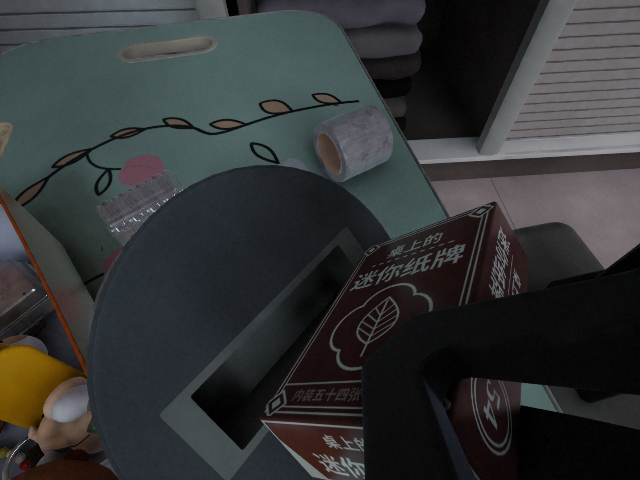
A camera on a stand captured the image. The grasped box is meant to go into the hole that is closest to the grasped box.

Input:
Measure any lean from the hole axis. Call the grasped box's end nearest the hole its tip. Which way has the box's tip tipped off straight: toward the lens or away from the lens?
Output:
Toward the lens, by 9°.

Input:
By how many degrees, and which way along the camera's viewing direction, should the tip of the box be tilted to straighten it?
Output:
9° away from the camera

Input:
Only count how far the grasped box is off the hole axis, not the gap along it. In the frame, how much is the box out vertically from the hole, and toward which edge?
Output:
1 mm, toward the top edge

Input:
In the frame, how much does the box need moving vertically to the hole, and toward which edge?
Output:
1 mm, toward the bottom edge

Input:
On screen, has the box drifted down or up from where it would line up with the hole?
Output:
Up

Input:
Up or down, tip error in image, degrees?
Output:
Down 13°

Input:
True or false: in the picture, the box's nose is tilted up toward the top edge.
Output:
False

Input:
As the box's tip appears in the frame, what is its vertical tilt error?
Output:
Tip tilted down

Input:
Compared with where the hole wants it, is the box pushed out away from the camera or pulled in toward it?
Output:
Pushed out

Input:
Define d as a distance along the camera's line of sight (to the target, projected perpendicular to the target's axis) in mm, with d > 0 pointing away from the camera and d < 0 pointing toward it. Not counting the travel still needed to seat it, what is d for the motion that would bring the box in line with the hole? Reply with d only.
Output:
-3
